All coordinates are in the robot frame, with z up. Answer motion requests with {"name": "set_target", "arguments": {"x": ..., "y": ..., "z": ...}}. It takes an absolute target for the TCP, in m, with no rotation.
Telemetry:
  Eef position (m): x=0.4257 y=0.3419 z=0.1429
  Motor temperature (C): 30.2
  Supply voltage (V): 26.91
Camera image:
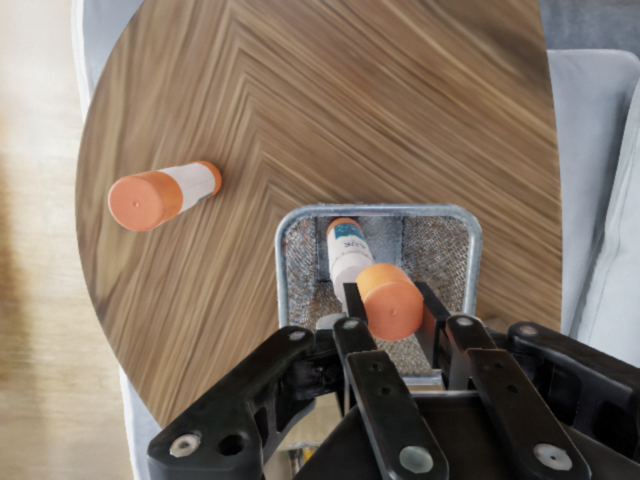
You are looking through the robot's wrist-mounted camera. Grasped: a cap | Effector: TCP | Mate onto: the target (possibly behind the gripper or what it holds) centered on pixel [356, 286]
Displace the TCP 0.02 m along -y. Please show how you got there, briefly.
Now at x=0.4257 y=0.3419 z=0.1429
Move by x=0.0000 y=-0.0200 z=0.0000
x: 0.4257 + 0.0000 = 0.4257
y: 0.3419 - 0.0200 = 0.3219
z: 0.1429 + 0.0000 = 0.1429
Final answer: {"name": "set_target", "arguments": {"x": 0.4257, "y": 0.3219, "z": 0.1429}}
